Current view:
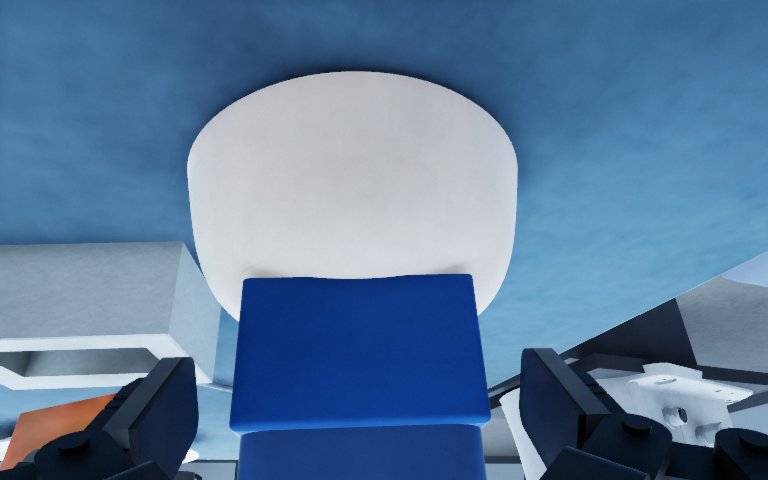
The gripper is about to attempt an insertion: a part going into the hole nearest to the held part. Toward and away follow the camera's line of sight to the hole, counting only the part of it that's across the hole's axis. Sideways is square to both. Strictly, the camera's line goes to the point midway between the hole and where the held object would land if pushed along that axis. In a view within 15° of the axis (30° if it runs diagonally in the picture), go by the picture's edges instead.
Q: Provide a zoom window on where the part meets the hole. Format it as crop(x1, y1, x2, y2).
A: crop(0, 100, 380, 480)
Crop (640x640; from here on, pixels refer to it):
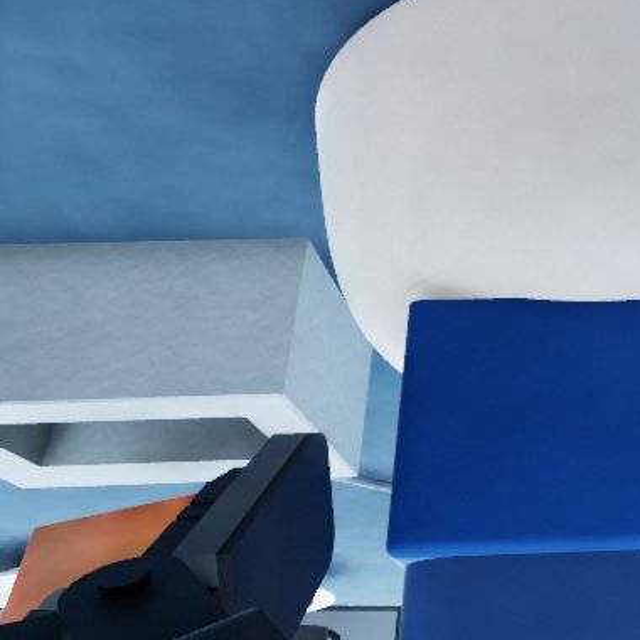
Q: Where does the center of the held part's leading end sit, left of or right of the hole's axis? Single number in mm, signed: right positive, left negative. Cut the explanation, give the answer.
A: +14.9
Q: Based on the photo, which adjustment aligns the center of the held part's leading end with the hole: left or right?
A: left
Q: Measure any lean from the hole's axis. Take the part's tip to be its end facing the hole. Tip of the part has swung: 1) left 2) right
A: 2
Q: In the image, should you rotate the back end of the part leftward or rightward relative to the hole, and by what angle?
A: Rightward, 3°
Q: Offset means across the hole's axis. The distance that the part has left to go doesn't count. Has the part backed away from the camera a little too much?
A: Yes
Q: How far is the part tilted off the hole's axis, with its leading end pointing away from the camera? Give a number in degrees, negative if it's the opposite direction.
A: +12
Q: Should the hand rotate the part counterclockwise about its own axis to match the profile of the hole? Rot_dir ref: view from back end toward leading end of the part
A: no
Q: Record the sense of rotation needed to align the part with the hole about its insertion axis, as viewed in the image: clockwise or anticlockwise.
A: clockwise
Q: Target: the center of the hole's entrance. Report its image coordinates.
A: (136, 443)
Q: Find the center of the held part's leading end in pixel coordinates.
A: (183, 529)
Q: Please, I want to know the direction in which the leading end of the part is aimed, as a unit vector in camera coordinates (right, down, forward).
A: [-0.09, -0.74, 0.66]
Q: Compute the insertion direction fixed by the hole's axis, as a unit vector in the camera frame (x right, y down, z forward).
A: [-0.04, -0.87, 0.49]
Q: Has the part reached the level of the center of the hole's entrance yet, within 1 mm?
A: no
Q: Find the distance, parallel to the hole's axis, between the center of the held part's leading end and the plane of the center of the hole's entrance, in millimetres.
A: 19.6 mm
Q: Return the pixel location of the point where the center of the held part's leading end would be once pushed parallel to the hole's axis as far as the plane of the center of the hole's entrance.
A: (198, 453)
